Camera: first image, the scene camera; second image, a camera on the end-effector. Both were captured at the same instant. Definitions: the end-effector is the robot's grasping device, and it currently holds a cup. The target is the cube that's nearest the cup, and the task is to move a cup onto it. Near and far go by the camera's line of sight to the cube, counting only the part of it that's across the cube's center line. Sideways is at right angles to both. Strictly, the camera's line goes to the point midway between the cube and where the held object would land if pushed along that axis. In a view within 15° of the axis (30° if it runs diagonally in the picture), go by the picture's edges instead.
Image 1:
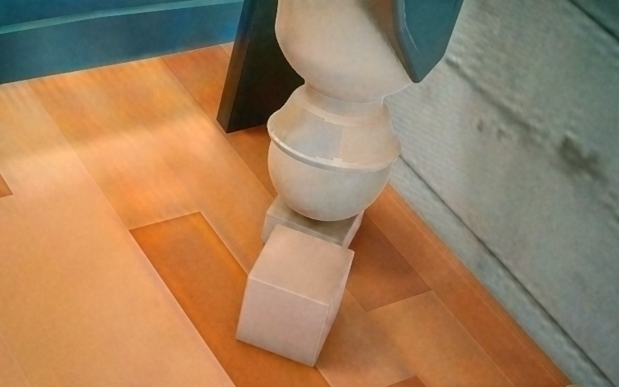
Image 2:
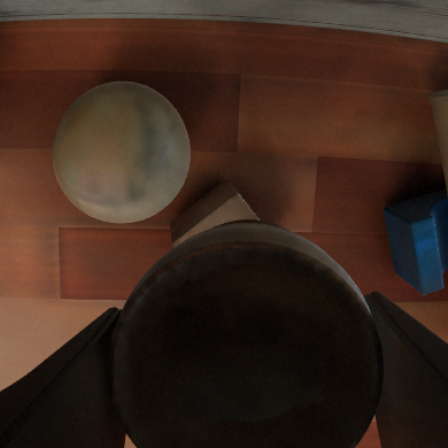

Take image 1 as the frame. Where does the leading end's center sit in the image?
x=333, y=141
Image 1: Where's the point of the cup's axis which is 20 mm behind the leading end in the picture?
x=345, y=82
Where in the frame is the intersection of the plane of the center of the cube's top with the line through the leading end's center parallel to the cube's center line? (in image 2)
x=226, y=247
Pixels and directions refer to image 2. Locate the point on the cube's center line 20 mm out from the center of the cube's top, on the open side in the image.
x=238, y=269
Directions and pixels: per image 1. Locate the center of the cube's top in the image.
x=302, y=262
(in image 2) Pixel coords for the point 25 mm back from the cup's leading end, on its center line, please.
x=247, y=325
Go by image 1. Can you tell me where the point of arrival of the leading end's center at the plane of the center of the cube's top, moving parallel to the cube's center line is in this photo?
x=304, y=259
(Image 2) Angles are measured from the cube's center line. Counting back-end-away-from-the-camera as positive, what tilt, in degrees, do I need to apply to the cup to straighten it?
9 degrees
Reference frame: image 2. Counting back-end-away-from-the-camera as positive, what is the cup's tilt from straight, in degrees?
-9 degrees
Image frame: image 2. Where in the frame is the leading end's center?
x=248, y=298
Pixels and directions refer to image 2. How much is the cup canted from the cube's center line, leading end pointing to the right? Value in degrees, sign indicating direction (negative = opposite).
6
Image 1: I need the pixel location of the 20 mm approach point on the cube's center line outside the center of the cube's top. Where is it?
x=313, y=217
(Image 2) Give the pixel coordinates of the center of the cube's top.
x=230, y=251
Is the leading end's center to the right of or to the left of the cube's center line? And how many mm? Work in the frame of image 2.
left, 1 mm
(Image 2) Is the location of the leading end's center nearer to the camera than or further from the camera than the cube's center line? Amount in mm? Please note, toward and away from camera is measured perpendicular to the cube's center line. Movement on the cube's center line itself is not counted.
nearer, 2 mm
